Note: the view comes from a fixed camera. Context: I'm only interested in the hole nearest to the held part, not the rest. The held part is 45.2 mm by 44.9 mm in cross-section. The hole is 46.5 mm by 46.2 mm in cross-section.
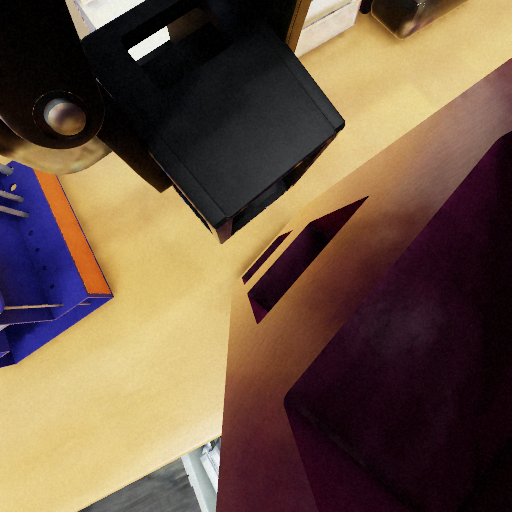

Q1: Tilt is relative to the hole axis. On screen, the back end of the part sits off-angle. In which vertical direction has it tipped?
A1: Up
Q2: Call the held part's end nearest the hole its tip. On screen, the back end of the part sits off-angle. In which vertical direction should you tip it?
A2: Down
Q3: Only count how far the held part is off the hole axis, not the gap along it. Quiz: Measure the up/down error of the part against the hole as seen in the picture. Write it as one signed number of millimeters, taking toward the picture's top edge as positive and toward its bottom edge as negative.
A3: +9.3 mm
